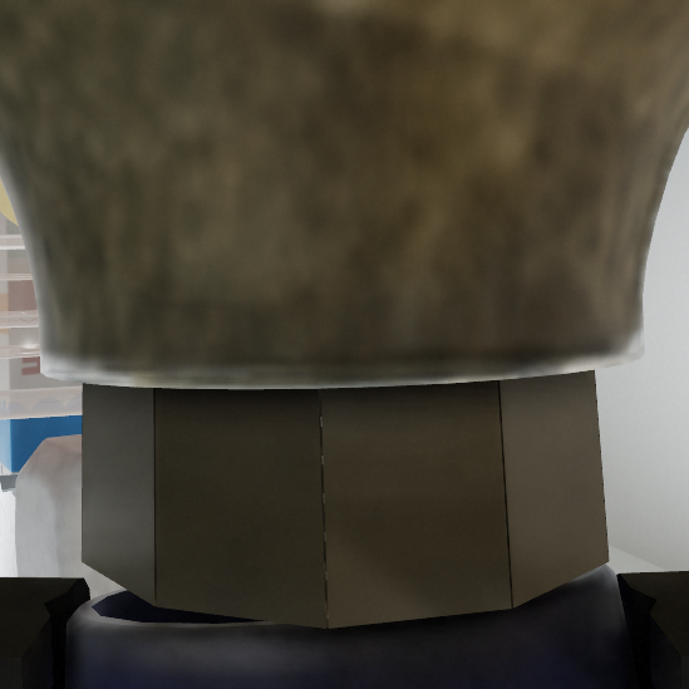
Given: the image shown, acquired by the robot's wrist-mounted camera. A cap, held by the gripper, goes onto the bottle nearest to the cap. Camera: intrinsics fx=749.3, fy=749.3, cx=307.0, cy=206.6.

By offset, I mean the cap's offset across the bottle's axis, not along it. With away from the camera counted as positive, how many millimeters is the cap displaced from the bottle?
8.0 mm
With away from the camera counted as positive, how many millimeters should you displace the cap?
-8.0 mm
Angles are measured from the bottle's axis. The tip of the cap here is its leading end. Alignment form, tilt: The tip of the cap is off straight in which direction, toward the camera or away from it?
The tip is off straight by 13° away from the camera.
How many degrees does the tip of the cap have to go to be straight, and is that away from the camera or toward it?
13°, toward the camera
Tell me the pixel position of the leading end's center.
(339, 577)
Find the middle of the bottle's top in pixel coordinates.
(344, 517)
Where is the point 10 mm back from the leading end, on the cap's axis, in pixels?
(348, 682)
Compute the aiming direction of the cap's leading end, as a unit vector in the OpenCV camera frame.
[-0.08, -0.93, 0.35]
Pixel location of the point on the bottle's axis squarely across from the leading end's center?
(347, 607)
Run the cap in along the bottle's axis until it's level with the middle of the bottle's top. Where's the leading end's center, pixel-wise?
(336, 496)
